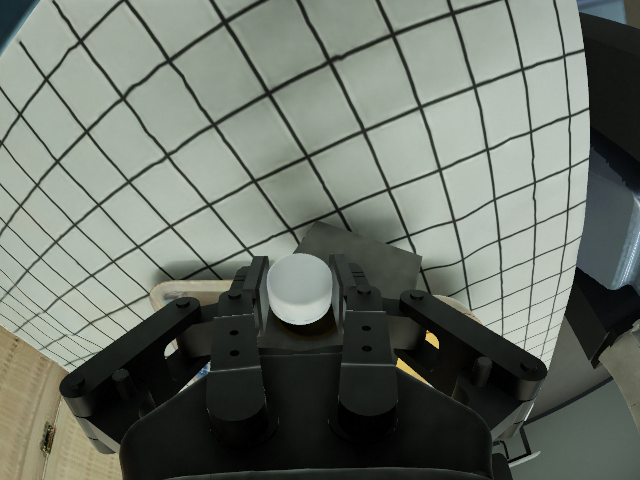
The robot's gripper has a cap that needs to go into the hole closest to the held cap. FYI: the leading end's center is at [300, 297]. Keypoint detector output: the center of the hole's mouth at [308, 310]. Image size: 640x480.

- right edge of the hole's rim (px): [338, 314]
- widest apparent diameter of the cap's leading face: 62 px
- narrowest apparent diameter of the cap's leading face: 52 px
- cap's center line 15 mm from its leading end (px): [299, 279]
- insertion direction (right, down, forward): [-0.12, 0.76, 0.64]
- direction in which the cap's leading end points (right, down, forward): [-0.03, 0.69, 0.73]
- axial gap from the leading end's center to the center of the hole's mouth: 13.0 mm
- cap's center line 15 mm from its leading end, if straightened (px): [302, 277]
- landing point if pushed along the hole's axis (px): [298, 313]
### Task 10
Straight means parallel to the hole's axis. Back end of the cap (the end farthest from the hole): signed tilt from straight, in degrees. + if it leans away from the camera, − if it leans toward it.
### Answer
-7°
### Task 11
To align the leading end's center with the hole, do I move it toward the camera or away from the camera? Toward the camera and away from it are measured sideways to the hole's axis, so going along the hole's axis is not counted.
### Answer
away
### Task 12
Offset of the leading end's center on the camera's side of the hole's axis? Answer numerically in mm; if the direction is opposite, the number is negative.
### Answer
+2.8
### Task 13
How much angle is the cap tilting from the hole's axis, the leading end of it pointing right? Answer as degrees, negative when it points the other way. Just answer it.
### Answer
+5
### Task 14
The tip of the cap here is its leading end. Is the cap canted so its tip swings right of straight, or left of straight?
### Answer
Right
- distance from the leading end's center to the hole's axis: 5.6 mm
